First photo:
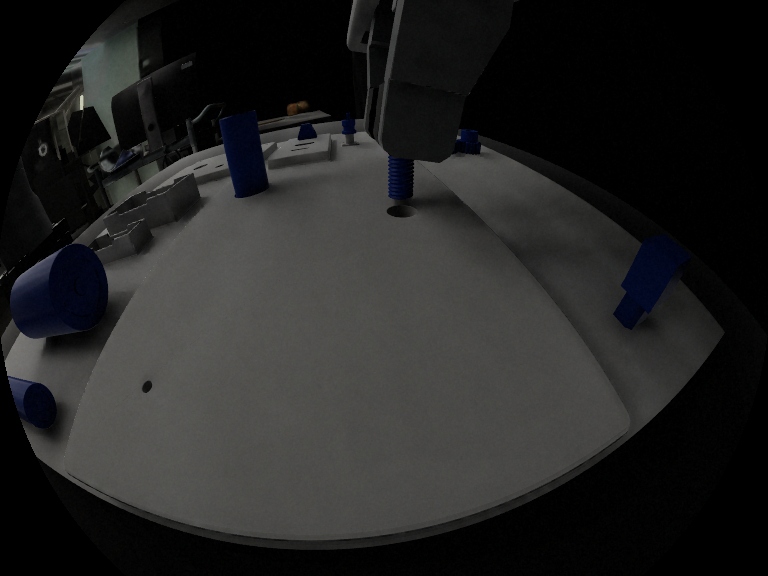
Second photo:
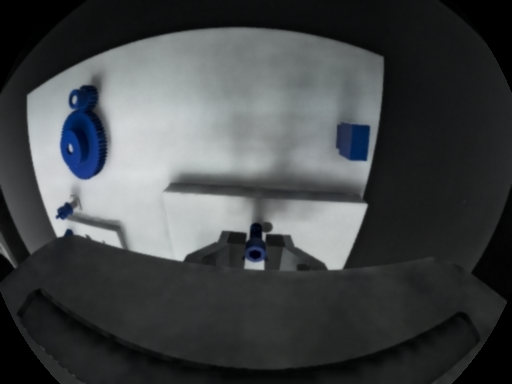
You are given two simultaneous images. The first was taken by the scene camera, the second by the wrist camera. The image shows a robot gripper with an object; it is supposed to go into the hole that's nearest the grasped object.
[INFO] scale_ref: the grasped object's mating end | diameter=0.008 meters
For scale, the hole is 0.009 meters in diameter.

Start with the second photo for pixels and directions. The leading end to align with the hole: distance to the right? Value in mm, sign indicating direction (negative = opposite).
7
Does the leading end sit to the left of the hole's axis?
yes
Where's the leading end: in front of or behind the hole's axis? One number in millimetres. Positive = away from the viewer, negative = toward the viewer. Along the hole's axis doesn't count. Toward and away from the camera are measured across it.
-2
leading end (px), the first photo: x=400, y=195
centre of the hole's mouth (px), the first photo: x=402, y=210
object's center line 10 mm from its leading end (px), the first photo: x=401, y=166
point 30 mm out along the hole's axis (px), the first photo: x=402, y=110
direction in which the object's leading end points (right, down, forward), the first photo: [0.01, 0.77, 0.64]
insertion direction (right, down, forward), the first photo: [0.02, 0.76, 0.65]
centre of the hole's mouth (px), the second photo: x=266, y=227
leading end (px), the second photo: x=256, y=227
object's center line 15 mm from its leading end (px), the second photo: x=255, y=240
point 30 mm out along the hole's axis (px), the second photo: x=268, y=256
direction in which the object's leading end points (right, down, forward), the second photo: [0.02, -0.39, 0.92]
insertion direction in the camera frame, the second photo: [0.01, -0.40, 0.91]
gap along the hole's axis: 2 mm
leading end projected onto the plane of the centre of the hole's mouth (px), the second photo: x=256, y=225
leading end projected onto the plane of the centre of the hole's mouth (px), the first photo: x=400, y=201
